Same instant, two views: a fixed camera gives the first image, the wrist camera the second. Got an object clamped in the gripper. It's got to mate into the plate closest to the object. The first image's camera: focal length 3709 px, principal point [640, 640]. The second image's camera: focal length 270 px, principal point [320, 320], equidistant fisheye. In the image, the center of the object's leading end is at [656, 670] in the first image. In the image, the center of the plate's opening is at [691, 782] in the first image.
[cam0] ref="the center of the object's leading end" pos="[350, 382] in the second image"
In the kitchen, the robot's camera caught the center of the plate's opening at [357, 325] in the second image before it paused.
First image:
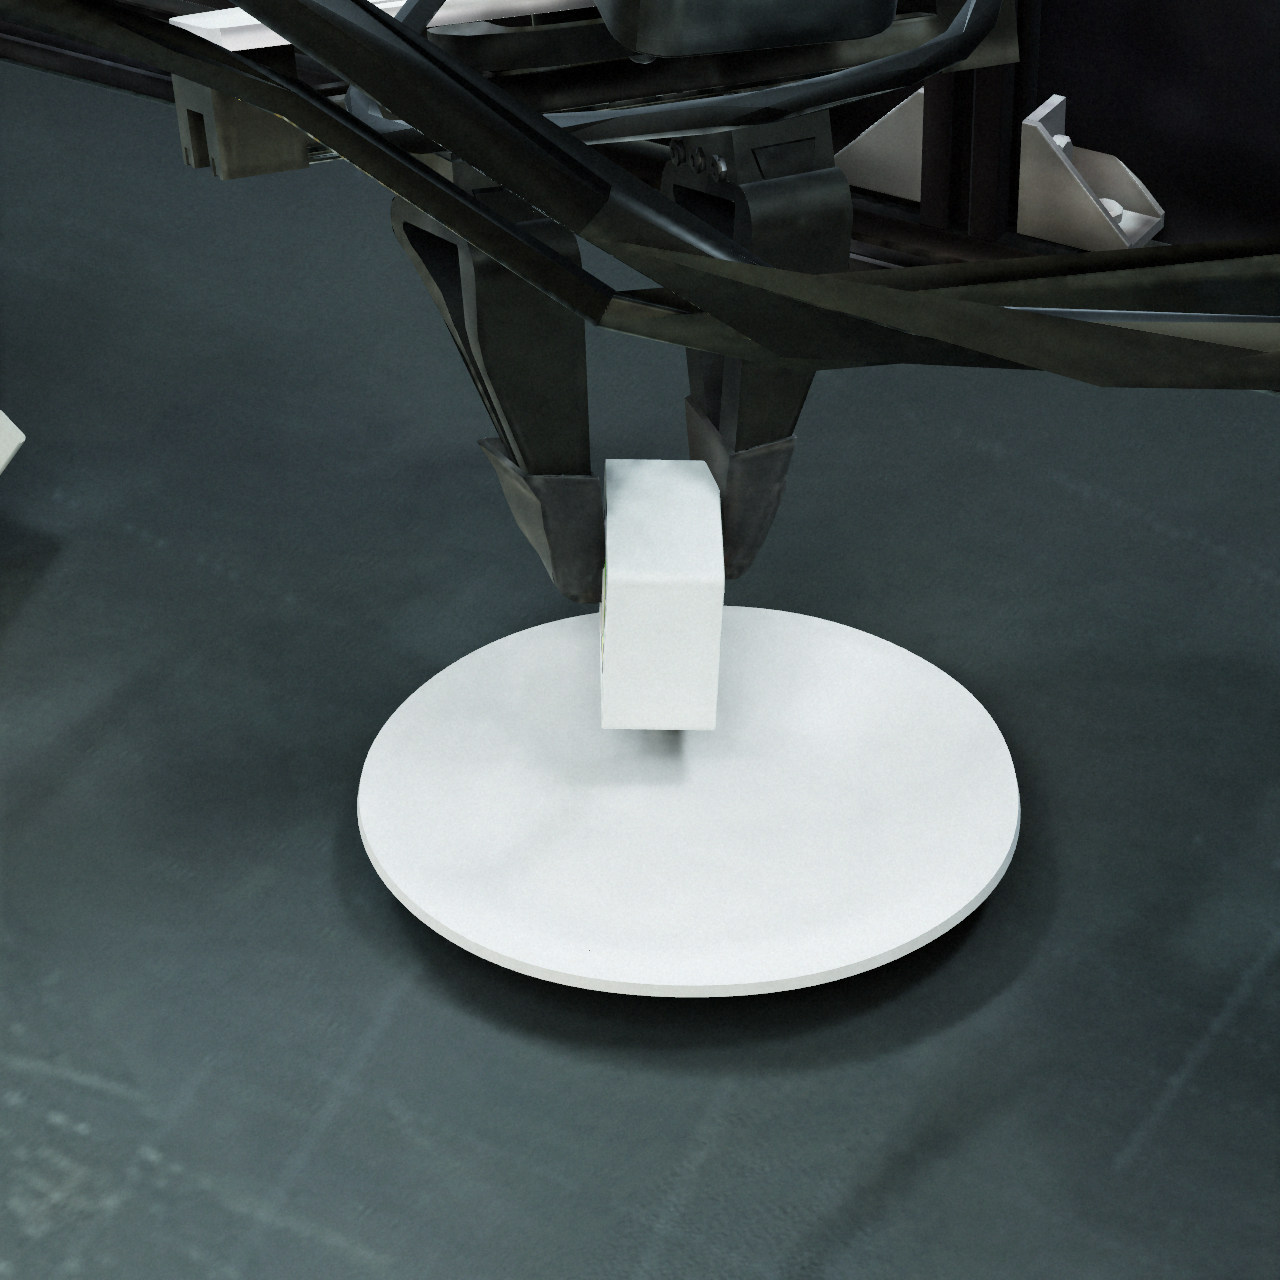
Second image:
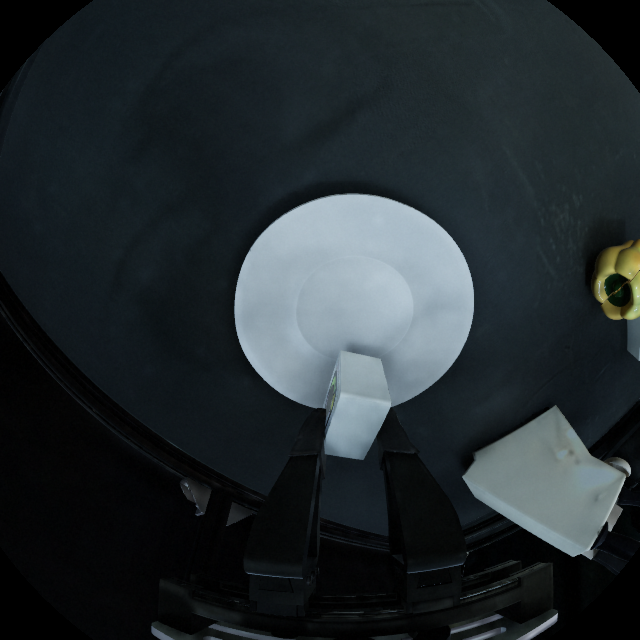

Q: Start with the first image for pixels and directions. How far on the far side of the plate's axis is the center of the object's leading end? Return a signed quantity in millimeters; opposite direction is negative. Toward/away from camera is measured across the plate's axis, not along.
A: 32.4
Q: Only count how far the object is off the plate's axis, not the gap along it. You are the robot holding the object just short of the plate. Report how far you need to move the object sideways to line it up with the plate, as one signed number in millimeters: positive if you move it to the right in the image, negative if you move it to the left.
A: +6.4 mm
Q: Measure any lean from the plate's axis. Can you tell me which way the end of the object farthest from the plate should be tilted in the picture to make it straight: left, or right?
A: Left
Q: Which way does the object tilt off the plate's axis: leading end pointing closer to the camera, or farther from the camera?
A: farther
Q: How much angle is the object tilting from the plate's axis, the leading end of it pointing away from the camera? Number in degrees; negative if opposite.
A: 5
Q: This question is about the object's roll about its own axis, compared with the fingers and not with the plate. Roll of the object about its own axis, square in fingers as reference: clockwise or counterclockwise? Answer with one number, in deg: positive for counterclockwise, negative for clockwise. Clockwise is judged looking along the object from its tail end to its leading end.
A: -18
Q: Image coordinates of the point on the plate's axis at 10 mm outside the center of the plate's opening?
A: [691, 738]
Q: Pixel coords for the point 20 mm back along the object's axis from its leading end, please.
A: [660, 587]
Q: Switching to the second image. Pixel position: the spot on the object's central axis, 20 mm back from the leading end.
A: [351, 406]
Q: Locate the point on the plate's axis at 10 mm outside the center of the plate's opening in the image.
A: [359, 336]
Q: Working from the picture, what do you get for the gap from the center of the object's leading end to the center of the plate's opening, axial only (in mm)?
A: 3.2
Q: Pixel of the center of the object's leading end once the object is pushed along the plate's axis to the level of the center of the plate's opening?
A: [350, 378]
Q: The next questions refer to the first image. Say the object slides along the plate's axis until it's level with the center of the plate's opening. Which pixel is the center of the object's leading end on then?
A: [656, 684]
